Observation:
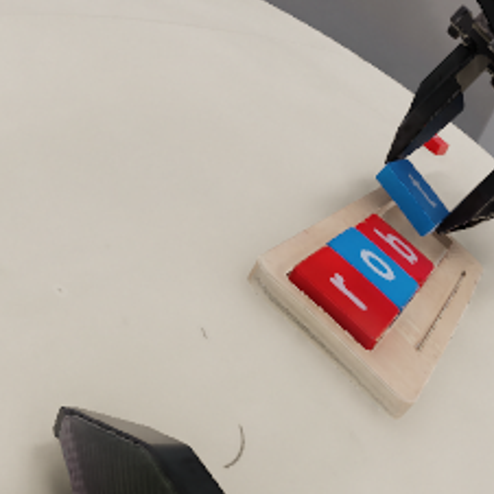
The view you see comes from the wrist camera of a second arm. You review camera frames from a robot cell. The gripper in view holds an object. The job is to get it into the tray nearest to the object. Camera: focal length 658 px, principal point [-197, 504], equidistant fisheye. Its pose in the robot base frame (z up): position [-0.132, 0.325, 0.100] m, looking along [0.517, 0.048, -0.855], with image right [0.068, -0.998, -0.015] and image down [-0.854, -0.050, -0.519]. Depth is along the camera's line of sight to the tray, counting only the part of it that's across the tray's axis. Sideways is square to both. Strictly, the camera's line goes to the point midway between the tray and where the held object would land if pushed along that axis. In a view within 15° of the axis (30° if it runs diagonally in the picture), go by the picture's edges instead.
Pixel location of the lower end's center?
[408, 202]

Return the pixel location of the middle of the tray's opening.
[414, 230]

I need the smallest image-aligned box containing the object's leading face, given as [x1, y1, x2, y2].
[373, 170, 440, 238]

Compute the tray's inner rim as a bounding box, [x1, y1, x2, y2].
[366, 195, 453, 274]

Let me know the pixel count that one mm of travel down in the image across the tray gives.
2.3

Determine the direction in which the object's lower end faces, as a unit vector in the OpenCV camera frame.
[-0.06, 0.31, 0.95]

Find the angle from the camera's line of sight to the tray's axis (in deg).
74°

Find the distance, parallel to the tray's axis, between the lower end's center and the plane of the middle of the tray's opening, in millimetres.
7.8 mm

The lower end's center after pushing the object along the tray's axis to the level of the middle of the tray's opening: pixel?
[400, 216]

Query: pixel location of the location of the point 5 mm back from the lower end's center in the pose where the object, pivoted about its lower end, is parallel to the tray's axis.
[413, 193]

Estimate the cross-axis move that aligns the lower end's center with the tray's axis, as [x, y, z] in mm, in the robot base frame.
[-9.4, -2.2, 0.0]

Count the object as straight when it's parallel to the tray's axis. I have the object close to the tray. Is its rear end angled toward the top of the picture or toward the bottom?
Bottom

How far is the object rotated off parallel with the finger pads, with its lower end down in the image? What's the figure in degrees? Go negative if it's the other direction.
-1

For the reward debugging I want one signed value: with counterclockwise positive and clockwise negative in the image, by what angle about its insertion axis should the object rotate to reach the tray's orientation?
5°

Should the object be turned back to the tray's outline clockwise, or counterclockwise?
counterclockwise

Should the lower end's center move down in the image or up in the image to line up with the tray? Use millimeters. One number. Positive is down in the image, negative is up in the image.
8.5

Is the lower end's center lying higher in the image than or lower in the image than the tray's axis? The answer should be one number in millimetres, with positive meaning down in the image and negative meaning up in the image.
-8.5

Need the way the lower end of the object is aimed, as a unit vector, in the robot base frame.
[0.22, 0.09, -0.97]
